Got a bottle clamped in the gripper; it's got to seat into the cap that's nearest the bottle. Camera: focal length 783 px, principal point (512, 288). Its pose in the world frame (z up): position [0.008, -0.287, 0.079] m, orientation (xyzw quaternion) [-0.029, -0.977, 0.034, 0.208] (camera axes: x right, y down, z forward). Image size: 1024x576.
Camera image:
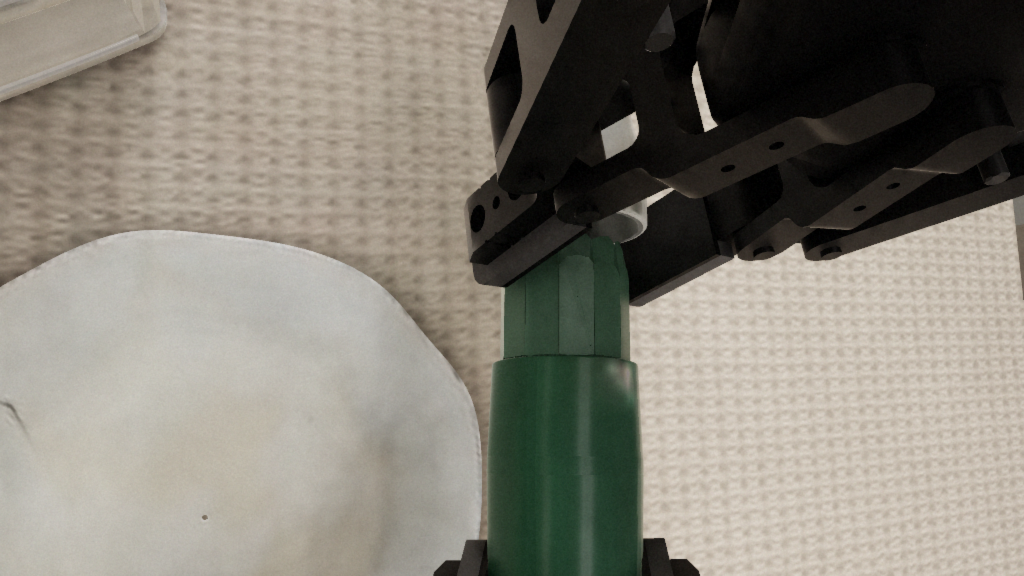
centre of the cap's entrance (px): (571, 229)
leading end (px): (564, 246)
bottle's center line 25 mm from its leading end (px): (564, 340)
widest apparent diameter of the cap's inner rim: 133 px
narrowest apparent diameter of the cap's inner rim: 39 px
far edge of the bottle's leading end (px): (564, 260)
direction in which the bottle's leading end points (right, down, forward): [0.01, -0.98, 0.22]
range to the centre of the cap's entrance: 20.4 cm
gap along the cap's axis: 0.3 cm
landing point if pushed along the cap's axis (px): (564, 233)
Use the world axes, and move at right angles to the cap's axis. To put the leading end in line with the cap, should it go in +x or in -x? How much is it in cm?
0.0 cm
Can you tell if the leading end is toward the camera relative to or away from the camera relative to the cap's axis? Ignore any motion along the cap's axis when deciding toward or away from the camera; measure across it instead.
away
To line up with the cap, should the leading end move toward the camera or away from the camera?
toward
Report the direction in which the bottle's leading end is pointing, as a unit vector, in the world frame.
[-0.14, -0.98, -0.12]
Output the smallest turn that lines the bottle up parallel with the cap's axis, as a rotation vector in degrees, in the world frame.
[0, 0, 0]
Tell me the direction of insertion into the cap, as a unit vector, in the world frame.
[-0.14, -0.98, -0.12]
